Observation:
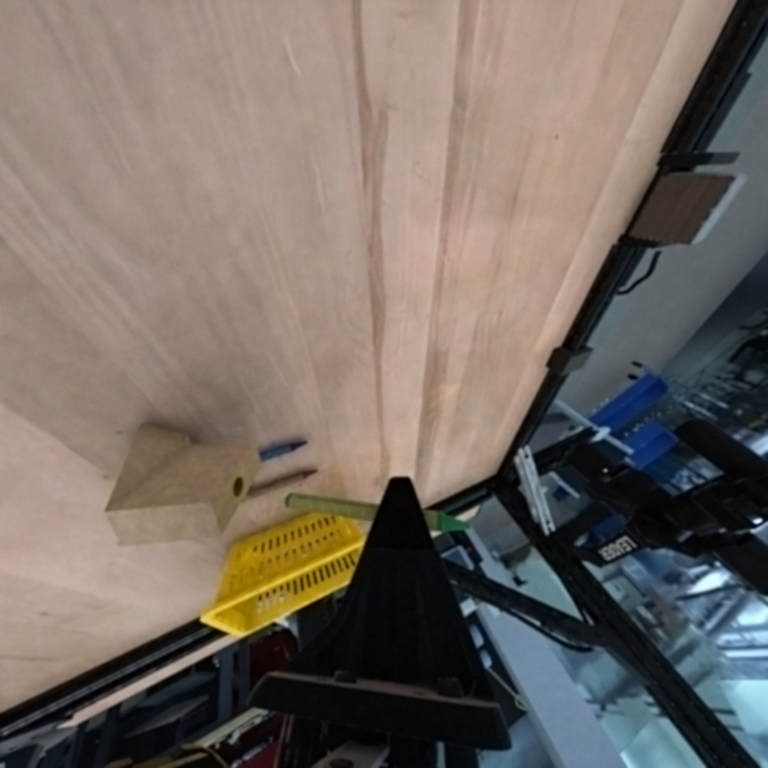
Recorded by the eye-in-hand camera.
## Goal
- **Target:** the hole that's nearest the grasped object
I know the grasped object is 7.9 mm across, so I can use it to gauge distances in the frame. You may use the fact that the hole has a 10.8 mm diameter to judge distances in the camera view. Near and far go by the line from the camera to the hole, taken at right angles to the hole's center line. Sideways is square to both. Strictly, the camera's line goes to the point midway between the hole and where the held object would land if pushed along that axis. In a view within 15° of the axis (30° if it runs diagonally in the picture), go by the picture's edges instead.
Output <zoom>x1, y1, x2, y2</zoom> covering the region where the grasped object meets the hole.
<zoom>180, 410, 370, 600</zoom>
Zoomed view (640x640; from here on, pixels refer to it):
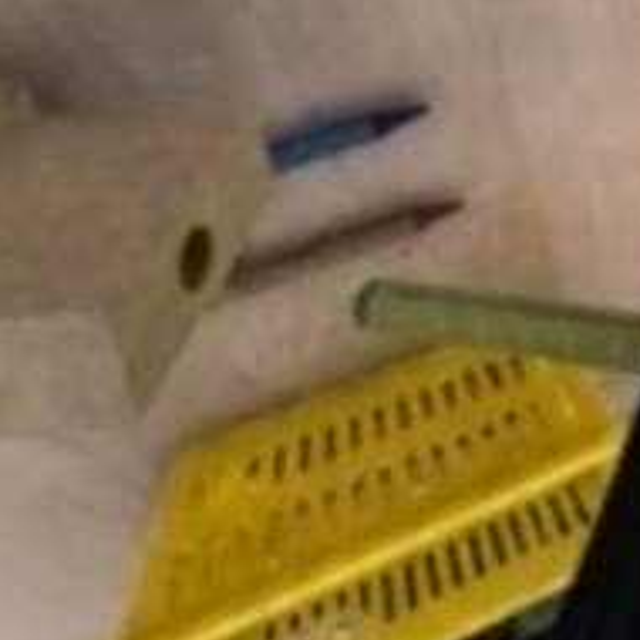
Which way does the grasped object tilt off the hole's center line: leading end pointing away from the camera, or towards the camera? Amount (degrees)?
away, 19 degrees
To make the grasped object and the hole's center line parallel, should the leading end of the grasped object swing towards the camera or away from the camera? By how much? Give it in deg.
towards, 19 degrees
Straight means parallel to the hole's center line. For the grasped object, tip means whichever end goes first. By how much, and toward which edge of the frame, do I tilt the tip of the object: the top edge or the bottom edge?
10° toward the bottom edge
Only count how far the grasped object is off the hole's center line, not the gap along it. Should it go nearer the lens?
No
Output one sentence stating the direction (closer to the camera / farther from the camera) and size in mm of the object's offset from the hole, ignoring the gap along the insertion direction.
The object is 4.1 mm closer to the camera.
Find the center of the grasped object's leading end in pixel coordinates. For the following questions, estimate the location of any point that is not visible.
[366, 304]
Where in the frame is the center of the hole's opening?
[197, 258]
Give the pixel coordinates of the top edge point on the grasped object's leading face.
[371, 278]
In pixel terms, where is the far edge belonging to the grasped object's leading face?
[381, 303]
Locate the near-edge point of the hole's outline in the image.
[179, 258]
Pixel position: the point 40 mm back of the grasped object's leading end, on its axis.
[600, 337]
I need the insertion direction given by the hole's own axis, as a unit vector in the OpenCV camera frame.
[-1.00, 0.06, -0.07]
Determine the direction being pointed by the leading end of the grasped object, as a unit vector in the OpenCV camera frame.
[-0.96, 0.02, 0.29]
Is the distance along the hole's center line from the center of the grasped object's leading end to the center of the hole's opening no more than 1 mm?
no
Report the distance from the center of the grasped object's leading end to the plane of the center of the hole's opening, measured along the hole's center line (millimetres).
29.1 mm
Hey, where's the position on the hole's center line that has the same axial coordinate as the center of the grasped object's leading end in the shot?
[377, 242]
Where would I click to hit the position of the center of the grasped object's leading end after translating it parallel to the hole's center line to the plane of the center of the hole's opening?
[176, 322]
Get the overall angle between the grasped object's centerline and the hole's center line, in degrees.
21 degrees
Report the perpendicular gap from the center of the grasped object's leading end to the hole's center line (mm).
10.1 mm
